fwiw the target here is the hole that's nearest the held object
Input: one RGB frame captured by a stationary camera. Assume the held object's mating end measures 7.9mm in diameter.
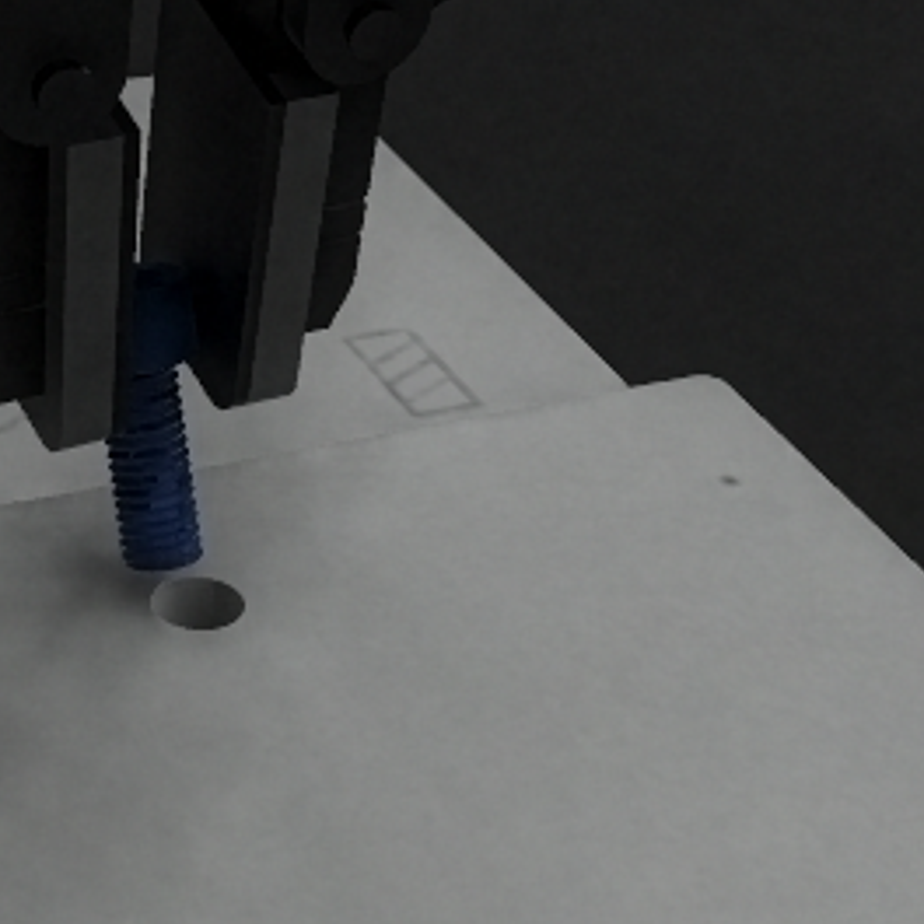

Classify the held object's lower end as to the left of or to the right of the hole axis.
left
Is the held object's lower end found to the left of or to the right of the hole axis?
left
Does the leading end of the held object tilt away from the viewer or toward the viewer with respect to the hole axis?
toward
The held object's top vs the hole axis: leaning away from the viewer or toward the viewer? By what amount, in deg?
away, 16°
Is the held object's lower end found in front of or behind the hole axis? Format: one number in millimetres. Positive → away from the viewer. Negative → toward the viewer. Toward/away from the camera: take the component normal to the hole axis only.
2.0
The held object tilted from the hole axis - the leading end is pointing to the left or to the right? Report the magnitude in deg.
right, 10°
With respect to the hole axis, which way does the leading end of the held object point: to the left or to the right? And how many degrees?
right, 10°
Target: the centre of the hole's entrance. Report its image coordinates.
(197, 602)
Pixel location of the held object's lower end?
(163, 558)
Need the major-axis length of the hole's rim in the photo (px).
92 px
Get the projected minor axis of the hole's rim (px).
52 px
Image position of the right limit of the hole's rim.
(243, 605)
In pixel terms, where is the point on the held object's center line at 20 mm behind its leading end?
(134, 358)
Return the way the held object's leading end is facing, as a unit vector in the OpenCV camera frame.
[0.08, 0.89, 0.45]
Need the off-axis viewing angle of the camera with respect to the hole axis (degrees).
55°
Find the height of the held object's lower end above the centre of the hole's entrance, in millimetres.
3.5 mm
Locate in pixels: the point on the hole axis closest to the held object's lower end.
(199, 572)
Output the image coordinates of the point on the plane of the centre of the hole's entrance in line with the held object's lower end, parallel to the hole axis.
(161, 587)
